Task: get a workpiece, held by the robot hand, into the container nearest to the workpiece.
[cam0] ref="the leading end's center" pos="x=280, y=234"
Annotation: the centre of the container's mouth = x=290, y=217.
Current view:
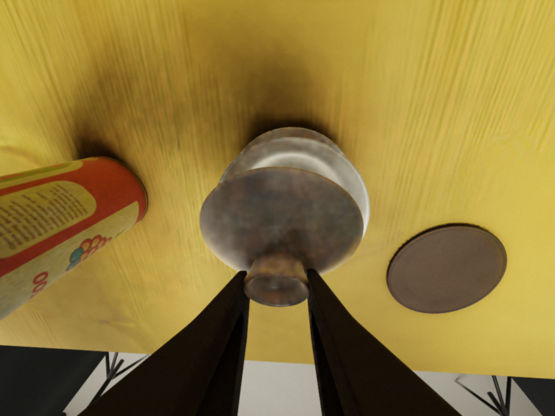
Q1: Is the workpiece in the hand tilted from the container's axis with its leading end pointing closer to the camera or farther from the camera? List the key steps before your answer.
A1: If it were straight, the workpiece would be seen about 31° from end-on
It's seen about 48° from end-on
Its back end leans 48 - 31 = 17° farther from the camera, so its leading end points closer to the camera
Answer: Closer
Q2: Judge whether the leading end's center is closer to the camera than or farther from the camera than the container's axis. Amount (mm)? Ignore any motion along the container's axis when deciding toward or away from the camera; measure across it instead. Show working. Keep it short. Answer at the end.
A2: Leading end at x=280, y=234, container at x=290, y=217
Gap along the axis ≈ 22.3 mm
Pushed straight in, it lands at x=282, y=214
Its miss has a component of 2.6 px closer to the camera
Scale that way ≈ 1.59 px/mm
Offset = 2.6 / 1.59 = 1.6 mm
Answer: 1.6 mm closer
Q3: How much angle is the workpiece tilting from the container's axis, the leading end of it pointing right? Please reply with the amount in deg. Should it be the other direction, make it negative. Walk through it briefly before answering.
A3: Leading end at x=280, y=234
20 mm back along its center line: x=277, y=271
If it were straight, that would be at x=277, y=260
The difference has a component of 1.2 px right
At about 2.53 px/mm, that's 1.2 / 2.53 = 0.5 mm
Its back end leans asin(0.5 / 20) = 1° that way, so its leading end points left
Answer: -1
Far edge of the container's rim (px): x=285, y=275
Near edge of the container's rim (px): x=296, y=142
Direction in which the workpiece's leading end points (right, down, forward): [0.06, -0.66, 0.75]
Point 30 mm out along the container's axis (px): x=289, y=247
